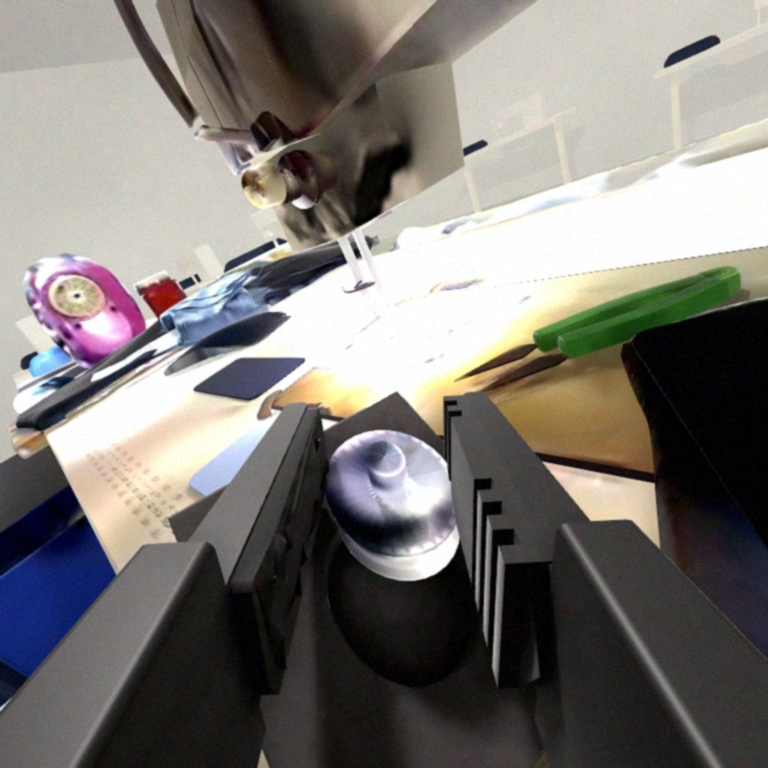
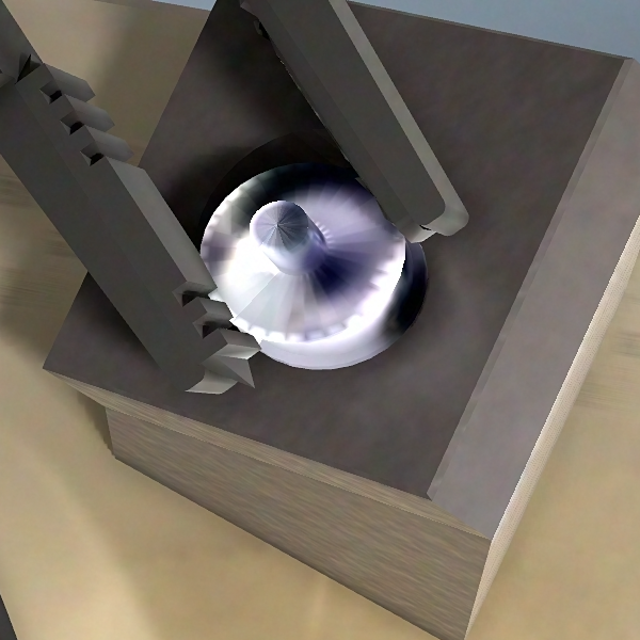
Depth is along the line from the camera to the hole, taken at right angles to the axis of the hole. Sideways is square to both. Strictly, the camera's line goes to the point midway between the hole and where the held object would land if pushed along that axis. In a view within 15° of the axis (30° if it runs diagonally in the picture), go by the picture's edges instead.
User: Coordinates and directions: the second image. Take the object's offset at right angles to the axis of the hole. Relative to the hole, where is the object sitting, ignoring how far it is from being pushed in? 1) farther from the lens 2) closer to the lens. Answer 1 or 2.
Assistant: 2
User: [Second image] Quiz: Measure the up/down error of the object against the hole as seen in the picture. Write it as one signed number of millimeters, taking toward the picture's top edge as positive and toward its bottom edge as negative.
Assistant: -2.8 mm
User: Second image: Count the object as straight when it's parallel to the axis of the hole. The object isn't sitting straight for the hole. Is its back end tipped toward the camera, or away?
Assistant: Toward
